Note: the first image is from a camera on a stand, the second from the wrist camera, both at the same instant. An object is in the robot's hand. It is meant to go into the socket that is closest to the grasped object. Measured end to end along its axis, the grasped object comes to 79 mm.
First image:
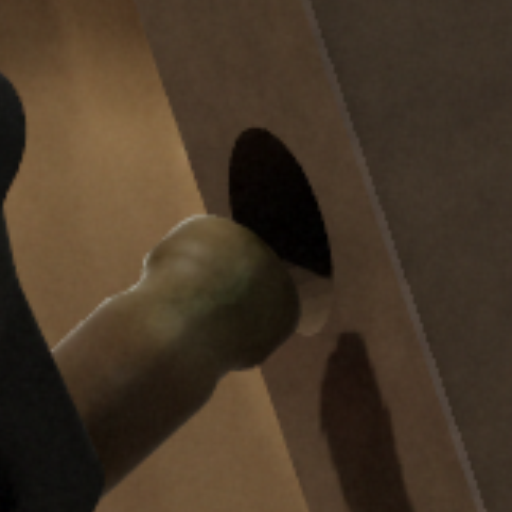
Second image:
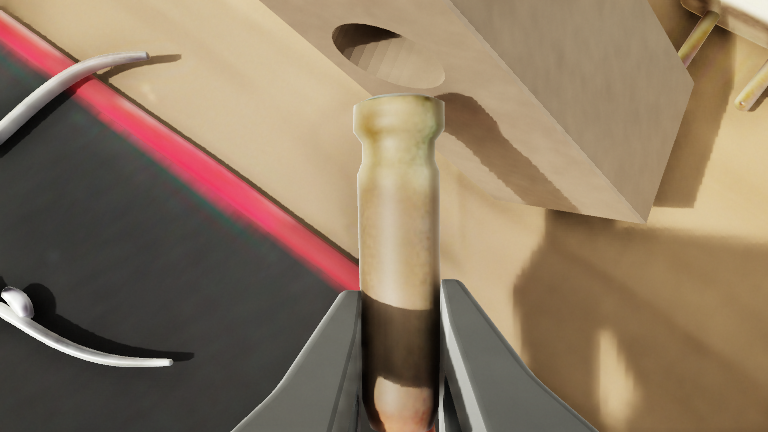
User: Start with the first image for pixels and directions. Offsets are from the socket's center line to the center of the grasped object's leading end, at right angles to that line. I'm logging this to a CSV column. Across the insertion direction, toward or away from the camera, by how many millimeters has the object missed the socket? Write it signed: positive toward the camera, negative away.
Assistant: 3.6
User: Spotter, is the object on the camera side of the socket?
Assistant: Yes
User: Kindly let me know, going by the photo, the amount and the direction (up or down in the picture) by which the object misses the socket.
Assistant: Down, 2.5 mm
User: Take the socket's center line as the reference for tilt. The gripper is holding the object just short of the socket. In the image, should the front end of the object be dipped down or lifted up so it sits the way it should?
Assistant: down
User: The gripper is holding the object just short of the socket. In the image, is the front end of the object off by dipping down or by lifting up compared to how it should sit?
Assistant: up
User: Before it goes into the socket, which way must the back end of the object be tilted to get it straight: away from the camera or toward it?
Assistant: The back end must be tilted 15° away from the camera.
